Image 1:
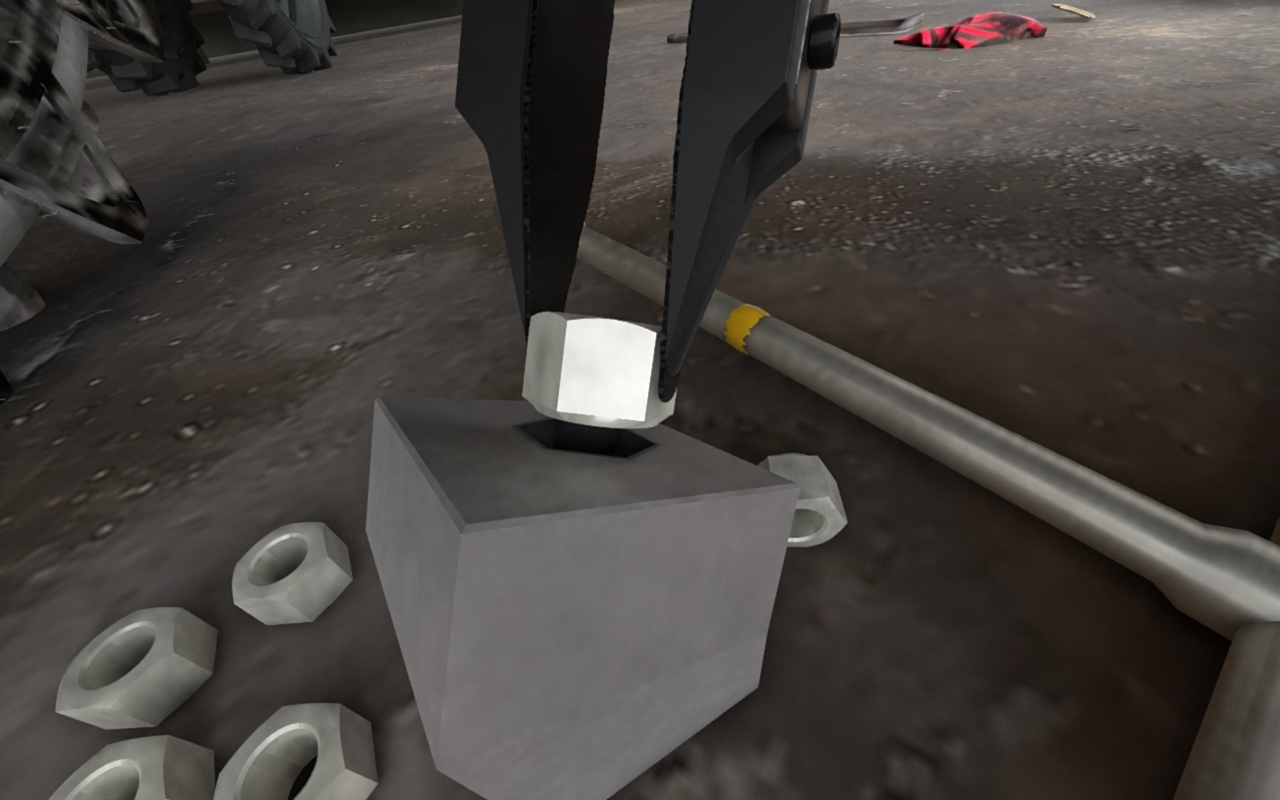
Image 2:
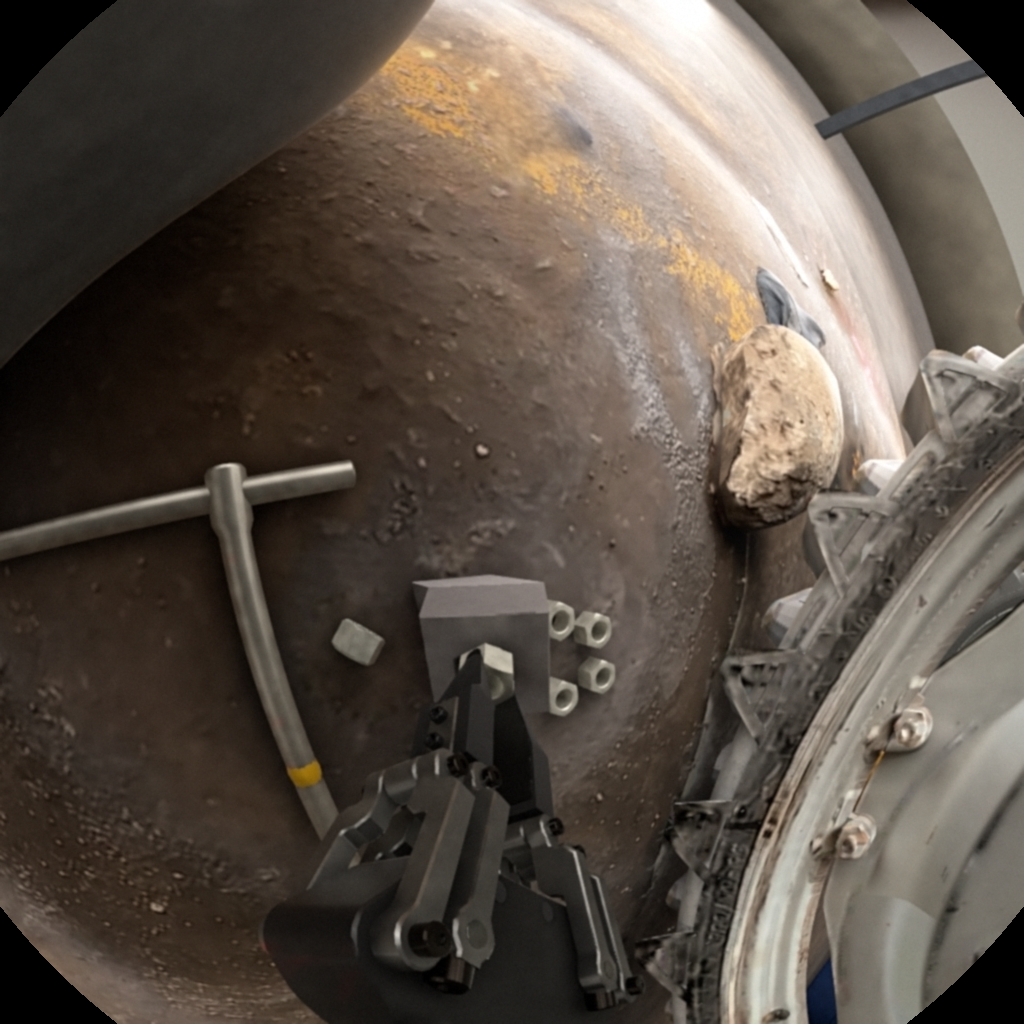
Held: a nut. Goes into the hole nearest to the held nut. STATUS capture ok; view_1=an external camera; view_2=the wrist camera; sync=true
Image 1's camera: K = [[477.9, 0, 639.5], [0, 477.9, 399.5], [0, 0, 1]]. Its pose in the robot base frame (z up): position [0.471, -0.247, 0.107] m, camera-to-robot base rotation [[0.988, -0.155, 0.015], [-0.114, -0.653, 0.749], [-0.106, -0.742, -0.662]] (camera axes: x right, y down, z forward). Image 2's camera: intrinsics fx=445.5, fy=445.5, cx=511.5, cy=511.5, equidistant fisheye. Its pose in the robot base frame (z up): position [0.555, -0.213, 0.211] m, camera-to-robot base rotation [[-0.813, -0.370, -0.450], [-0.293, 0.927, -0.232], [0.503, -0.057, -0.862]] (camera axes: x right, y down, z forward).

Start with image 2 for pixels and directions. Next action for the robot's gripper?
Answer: Tilt the nut's rear end 3° towards the camera, pivoting on its leading end. Move the nut 3 mm left and 8 mm away from the camera. Then push it straight in.

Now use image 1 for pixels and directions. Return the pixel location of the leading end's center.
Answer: [597, 414]

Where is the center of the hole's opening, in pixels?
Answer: [587, 435]

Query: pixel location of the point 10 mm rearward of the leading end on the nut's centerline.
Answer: [606, 348]

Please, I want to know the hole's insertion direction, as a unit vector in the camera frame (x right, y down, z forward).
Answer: [-0.16, 0.97, 0.17]

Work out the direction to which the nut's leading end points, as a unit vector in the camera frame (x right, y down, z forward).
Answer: [-0.13, 0.98, 0.12]

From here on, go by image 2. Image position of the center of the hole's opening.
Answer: [481, 670]

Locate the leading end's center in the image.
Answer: [487, 663]

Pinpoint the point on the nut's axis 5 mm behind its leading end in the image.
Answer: [487, 671]

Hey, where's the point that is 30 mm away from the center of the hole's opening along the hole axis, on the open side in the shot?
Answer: [477, 720]

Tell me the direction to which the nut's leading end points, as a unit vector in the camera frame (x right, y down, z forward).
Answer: [-0.01, -0.35, 0.94]

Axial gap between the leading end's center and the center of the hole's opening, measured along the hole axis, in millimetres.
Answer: 6 mm

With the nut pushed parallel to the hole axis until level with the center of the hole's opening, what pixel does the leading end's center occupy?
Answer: [488, 655]

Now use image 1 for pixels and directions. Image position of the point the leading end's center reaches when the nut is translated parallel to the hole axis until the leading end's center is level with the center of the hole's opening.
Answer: [592, 450]
